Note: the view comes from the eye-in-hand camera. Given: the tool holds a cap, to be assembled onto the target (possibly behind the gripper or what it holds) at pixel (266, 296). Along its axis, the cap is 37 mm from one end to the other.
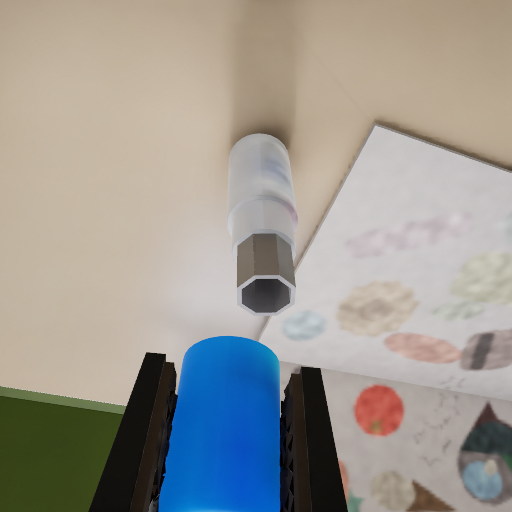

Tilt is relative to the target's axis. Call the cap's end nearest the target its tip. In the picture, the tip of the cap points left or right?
right
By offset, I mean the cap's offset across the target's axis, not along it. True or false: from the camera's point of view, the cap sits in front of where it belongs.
True
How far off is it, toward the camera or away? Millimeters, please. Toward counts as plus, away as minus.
+6 mm
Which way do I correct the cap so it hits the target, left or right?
right
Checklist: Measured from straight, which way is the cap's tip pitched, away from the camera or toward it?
The tip is pitched 2° toward the camera.
